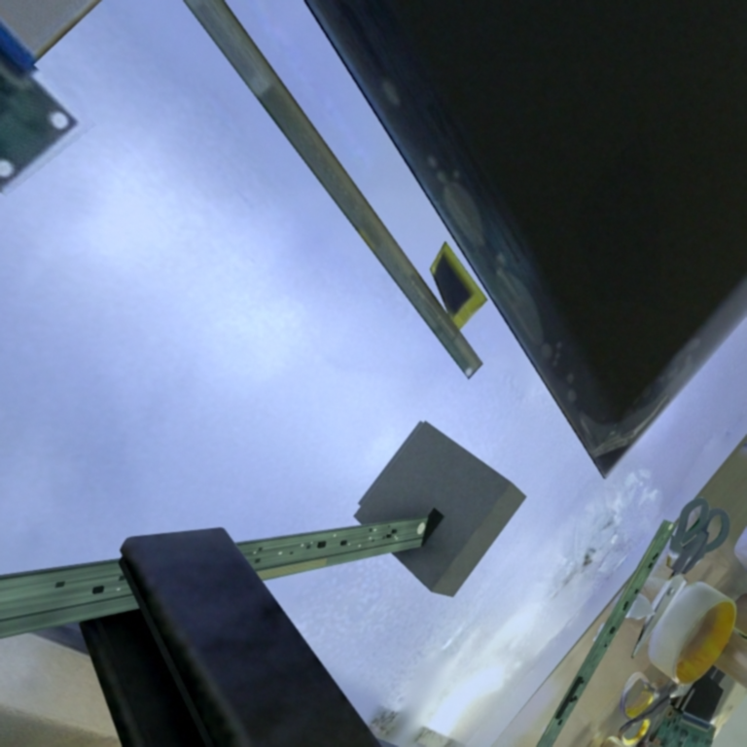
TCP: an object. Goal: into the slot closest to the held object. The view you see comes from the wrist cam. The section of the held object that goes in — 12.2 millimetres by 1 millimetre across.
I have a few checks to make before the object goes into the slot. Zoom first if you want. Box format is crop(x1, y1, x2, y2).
crop(340, 470, 450, 580)
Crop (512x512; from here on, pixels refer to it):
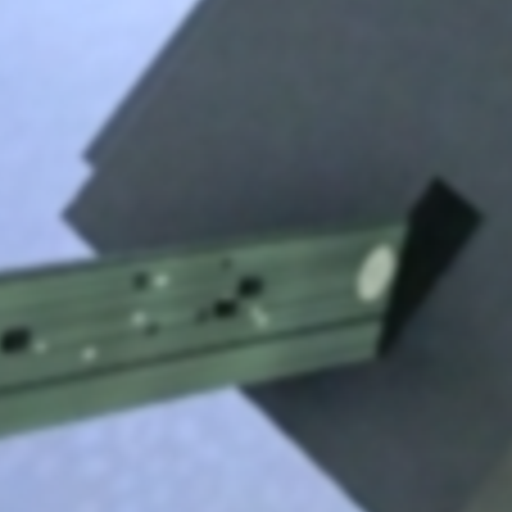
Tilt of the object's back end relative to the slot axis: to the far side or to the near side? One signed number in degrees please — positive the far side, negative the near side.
2
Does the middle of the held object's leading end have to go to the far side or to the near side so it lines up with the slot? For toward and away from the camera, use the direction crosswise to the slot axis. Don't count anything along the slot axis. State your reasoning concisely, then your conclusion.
Leading end at (386, 285), slot at (401, 274)
Gap along the axis ≈ 3.8 mm
Pushed straight in, it lands at (403, 293)
Its miss has a component of 8.2 px to the near side
Scale that way ≈ 10.74 px/mm
Offset = 8.2 / 10.74 = 0.8 mm
Final answer: far side
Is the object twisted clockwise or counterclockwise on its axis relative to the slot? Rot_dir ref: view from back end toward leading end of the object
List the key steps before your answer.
Across its leading end, its midline runs from (368, 354) to (404, 216)
Matched to the slot, that would run from (353, 343) to (419, 226)
So it's rolled about 16° counterclockwise
Final answer: counterclockwise
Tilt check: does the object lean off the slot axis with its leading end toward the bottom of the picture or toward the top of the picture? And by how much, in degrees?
17 degrees up
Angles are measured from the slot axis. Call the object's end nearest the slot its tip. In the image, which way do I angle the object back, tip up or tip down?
Tip down
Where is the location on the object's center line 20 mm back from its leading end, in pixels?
(256, 308)
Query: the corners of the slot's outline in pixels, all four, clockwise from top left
(436, 174), (485, 216), (366, 376), (319, 332)
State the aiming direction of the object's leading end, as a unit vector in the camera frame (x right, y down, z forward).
[0.59, 0.13, 0.80]
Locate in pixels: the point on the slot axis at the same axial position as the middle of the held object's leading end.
(385, 266)
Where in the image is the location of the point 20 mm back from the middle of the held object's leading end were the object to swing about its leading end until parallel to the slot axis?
(289, 241)
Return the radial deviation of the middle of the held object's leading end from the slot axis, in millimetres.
1.6
